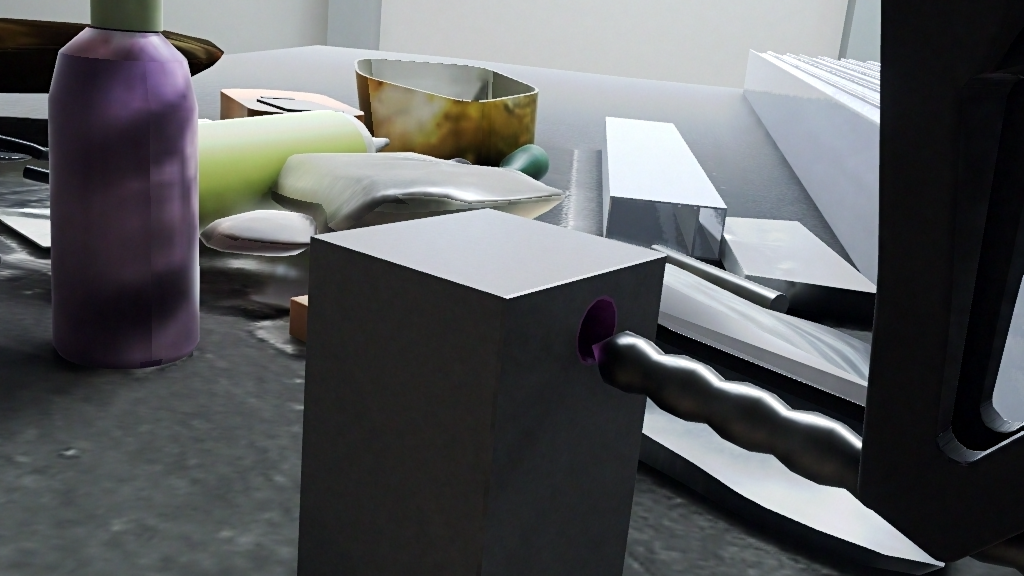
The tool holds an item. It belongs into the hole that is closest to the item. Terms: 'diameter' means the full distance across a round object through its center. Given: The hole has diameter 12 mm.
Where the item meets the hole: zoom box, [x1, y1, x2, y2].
[520, 220, 830, 530]
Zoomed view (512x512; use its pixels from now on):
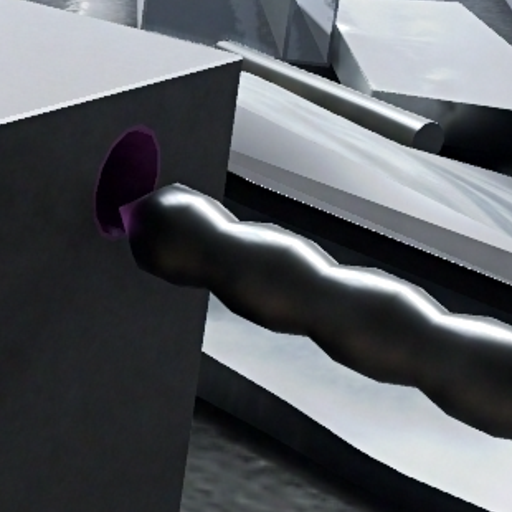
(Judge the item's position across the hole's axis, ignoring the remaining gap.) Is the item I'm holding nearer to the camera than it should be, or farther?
It's nearer than it should be.
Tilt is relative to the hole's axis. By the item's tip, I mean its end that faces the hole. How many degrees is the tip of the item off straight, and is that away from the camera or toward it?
3.1°, away from the camera
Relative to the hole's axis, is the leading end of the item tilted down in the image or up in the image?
Up
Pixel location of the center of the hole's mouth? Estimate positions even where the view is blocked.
[127, 182]
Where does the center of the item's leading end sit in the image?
[118, 207]
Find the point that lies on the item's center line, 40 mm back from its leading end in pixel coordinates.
[453, 359]
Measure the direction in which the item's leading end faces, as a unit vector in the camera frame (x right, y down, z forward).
[-0.72, -0.31, 0.62]
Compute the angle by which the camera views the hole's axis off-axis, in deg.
60.1°
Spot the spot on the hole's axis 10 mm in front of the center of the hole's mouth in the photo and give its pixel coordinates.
[207, 208]
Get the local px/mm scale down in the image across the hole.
9.3
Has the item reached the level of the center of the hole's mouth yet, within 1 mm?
Yes
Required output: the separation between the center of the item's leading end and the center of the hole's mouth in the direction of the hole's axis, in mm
0 mm
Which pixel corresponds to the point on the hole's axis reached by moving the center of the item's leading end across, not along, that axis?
[131, 184]
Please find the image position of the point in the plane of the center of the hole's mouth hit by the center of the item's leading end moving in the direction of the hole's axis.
[115, 206]
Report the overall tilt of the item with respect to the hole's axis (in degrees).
5.9°
